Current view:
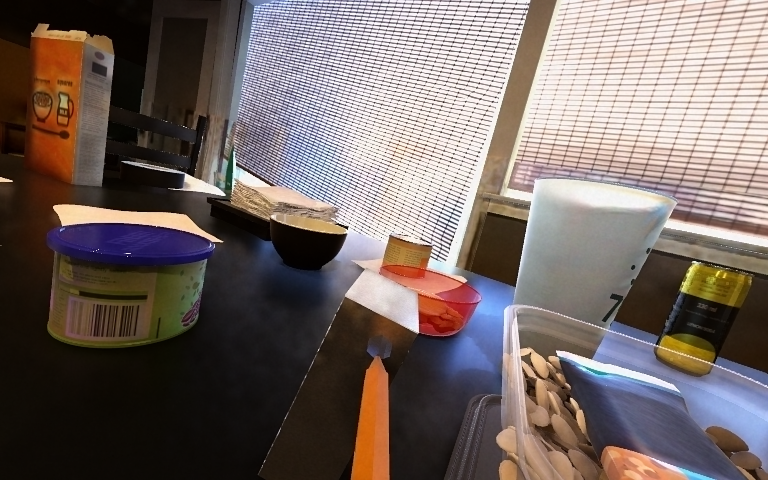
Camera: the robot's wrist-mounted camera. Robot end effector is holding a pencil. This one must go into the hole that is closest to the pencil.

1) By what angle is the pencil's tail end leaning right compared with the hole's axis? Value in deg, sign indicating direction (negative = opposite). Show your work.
Leading end at [377, 354]
30 mm back along its center line: [374, 405]
If it were straight, that would be at [363, 410]
The difference has a component of 9.4 px right
At about 3.74 px/mm, that's 9.4 / 3.74 = 2.5 mm
Its tail end leans asin(2.5 / 30) = 5° that way, so its leading end points left
Final answer: 5

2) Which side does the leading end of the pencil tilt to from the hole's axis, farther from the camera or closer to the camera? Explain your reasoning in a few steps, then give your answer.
If it were straight, the pencil would be seen about 29° from end-on
It's seen about 25° from end-on
Its tail end leans 29 - 25 = 4° closer to the camera, so its leading end points farther from the camera
Final answer: Farther

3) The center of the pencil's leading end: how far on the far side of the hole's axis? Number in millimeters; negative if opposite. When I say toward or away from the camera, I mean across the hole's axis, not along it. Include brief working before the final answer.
Leading end at [377, 354], hole at [379, 347]
Gap along the axis ≈ 0.7 mm
Pushed straight in, it lands at [377, 353]
Its miss has a component of 6.4 px farther from the camera
Scale that way ≈ 2.53 px/mm
Offset = 6.4 / 2.53 = 2.5 mm
Final answer: 2.5
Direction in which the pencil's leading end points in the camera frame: [0.01, -0.07, 1.00]
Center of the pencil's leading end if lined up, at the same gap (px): [379, 348]
